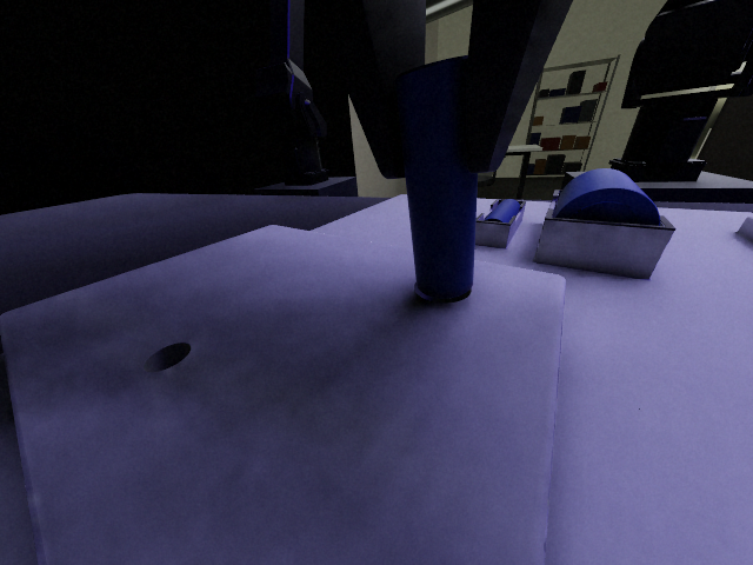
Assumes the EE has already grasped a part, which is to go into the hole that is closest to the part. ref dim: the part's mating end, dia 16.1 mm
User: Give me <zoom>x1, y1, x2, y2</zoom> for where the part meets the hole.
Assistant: <zoom>260, 30, 600, 370</zoom>
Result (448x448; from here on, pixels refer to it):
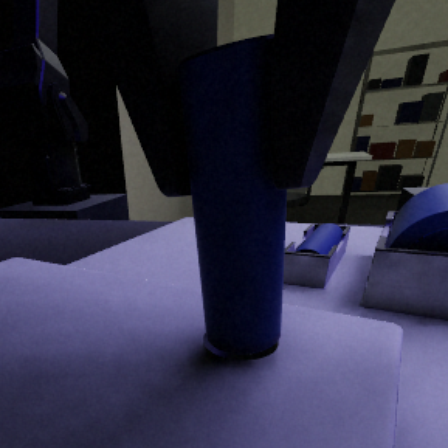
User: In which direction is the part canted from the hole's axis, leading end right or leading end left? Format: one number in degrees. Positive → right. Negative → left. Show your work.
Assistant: Leading end at (242, 333)
30 mm back along its center line: (237, 192)
If it were straight, that would be at (252, 188)
The difference has a component of 15.0 px left
At about 5.84 px/mm, that's 15.0 / 5.84 = 2.6 mm
Its upper end leans asin(2.6 / 30) = 5° that way, so its leading end points right
Answer: 5
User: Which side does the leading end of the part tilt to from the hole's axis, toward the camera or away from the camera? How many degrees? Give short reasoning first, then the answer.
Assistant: Leading end at (242, 333)
30 mm back along its center line: (237, 192)
If it were straight, that would be at (252, 188)
The difference has a component of 1.9 px toward the camera
At about 0.76 px/mm, that's 1.9 / 0.76 = 2.5 mm
Its upper end leans asin(2.5 / 30) = 5° that way, so its leading end points away from the camera
Answer: 5° away
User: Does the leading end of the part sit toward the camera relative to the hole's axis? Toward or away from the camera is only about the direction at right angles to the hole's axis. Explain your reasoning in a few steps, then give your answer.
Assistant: Leading end at (242, 333), hole at (239, 339)
Gap along the axis ≈ 2.6 mm
Pushed straight in, it lands at (241, 343)
Its miss has a component of 4.6 px toward the camera
Scale that way ≈ 2.23 px/mm
Offset = 4.6 / 2.23 = 2.1 mm
Answer: yes
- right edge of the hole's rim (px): (278, 341)
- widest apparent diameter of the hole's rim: 75 px
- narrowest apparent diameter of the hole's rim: 36 px
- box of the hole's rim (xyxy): [203, 322, 278, 359]
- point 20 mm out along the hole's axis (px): (245, 254)
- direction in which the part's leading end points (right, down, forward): [0.17, 0.83, 0.53]
